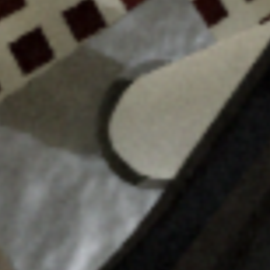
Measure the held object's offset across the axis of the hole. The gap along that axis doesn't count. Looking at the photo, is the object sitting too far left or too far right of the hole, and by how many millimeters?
Too far left, 3.1 mm
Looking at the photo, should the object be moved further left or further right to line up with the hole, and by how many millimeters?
Further right, 3.1 mm
